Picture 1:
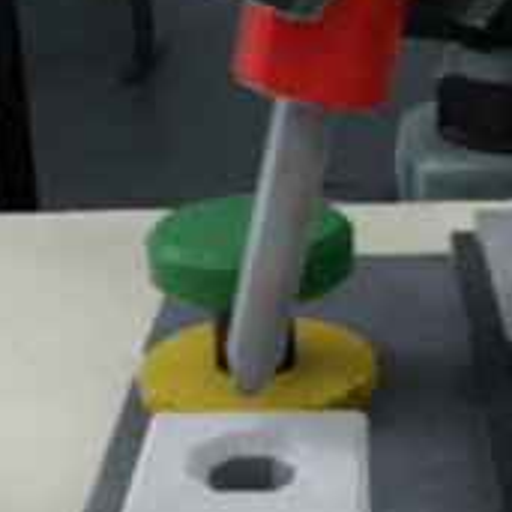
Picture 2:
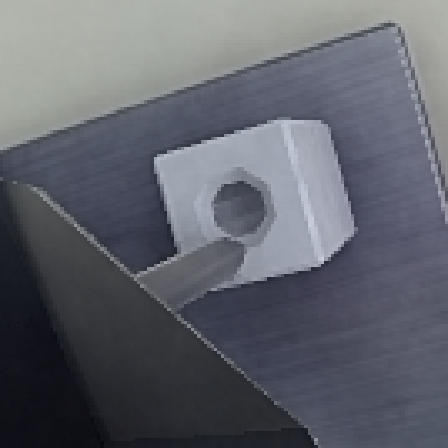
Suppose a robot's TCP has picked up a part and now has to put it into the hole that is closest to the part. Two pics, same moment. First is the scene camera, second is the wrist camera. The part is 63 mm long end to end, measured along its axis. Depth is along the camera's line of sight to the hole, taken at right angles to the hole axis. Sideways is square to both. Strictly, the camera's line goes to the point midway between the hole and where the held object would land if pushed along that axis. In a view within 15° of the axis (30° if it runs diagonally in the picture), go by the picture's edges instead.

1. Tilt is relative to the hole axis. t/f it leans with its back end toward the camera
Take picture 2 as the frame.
false
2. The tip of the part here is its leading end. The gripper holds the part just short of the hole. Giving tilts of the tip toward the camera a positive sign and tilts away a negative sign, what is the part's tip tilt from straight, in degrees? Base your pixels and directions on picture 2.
+14°
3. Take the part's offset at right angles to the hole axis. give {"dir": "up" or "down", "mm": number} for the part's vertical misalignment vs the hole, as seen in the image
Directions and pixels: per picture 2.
{"dir": "down", "mm": 6.0}
